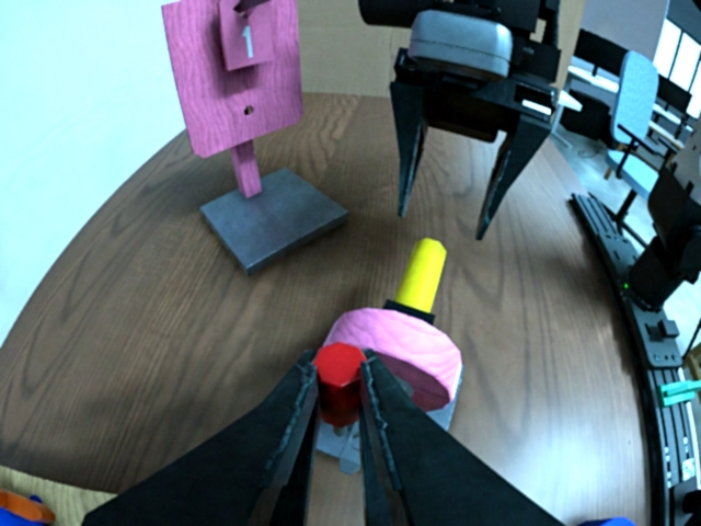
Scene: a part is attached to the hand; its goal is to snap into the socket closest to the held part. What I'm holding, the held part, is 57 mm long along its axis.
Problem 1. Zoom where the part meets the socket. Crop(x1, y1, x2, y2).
crop(280, 370, 390, 480)
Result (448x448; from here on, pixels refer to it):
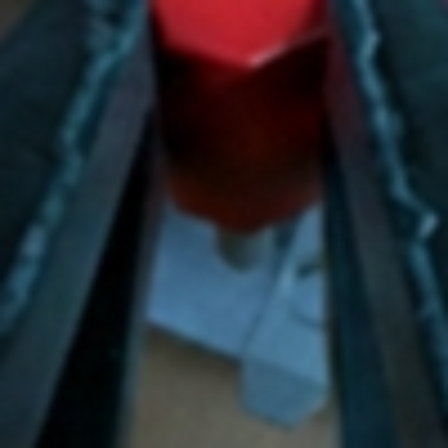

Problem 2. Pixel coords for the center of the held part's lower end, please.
(242, 263)

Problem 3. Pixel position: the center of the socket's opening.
(323, 289)

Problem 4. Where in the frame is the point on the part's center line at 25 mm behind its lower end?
(243, 165)

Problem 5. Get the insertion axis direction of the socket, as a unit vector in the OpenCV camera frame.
[-0.02, 0.67, 0.75]

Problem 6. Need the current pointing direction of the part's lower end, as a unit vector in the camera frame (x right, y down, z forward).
[-0.03, 0.79, 0.61]

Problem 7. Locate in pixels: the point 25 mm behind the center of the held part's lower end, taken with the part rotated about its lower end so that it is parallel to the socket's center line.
(240, 215)

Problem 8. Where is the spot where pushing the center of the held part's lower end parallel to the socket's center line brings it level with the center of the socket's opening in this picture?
(243, 275)

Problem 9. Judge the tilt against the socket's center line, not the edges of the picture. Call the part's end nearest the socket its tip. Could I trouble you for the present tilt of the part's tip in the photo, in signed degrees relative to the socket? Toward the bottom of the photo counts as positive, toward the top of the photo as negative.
+11°

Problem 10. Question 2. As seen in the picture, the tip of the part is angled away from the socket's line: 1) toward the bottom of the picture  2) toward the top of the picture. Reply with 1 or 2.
1

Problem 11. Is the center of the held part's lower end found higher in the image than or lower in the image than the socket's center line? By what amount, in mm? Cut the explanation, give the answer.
1.6 mm higher

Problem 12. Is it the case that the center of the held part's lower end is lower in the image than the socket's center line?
No
